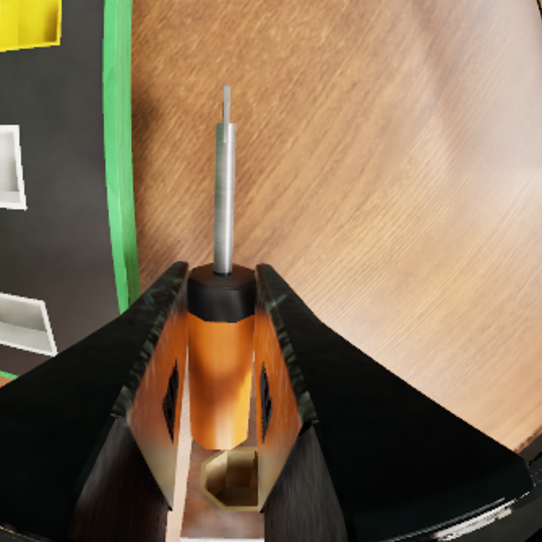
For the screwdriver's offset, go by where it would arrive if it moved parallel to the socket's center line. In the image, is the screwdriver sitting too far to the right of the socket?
No

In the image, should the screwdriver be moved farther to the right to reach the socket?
Yes

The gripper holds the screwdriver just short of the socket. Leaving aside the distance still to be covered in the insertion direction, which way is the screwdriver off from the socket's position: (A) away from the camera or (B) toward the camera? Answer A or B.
A

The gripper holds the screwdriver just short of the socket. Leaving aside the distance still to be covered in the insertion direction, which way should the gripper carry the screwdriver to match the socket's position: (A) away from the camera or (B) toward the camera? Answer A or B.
B

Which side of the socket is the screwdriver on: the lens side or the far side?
the far side

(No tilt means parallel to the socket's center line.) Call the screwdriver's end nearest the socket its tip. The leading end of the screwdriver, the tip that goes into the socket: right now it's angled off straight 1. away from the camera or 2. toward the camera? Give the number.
2

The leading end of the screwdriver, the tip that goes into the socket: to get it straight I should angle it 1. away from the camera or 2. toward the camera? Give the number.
1

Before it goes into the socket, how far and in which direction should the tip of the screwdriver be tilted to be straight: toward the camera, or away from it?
8° away from the camera
